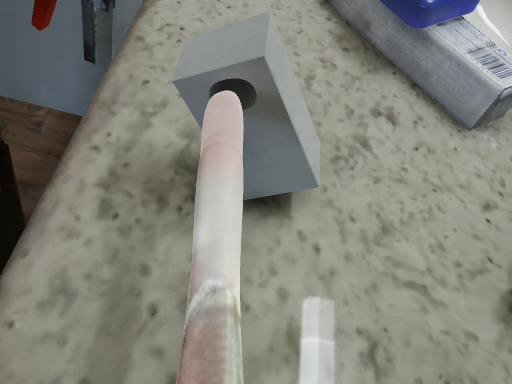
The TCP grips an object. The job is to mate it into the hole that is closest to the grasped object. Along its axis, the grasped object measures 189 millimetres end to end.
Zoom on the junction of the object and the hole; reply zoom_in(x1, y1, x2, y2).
zoom_in(160, 60, 310, 210)
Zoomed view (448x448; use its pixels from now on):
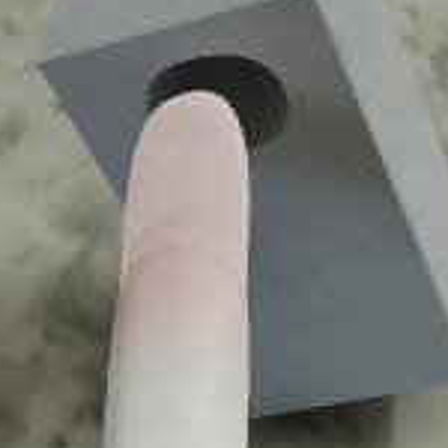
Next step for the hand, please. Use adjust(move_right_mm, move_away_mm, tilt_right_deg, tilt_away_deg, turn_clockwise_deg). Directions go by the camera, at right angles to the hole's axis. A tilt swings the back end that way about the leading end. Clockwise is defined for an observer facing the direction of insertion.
adjust(2.4, -0.6, -5, 5, 0)
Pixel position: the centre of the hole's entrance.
(217, 106)
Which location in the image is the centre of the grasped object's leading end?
(193, 110)
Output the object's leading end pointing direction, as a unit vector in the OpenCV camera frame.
[-0.01, -0.72, 0.69]
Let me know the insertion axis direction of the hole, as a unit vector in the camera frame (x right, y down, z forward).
[0.09, -0.76, 0.65]
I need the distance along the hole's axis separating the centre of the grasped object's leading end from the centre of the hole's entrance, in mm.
0.7
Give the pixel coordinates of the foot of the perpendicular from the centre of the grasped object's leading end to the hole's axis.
(216, 110)
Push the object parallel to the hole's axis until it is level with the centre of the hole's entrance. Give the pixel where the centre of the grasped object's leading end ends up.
(194, 106)
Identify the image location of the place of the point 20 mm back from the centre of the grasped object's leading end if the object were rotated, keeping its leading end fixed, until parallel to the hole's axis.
(164, 242)
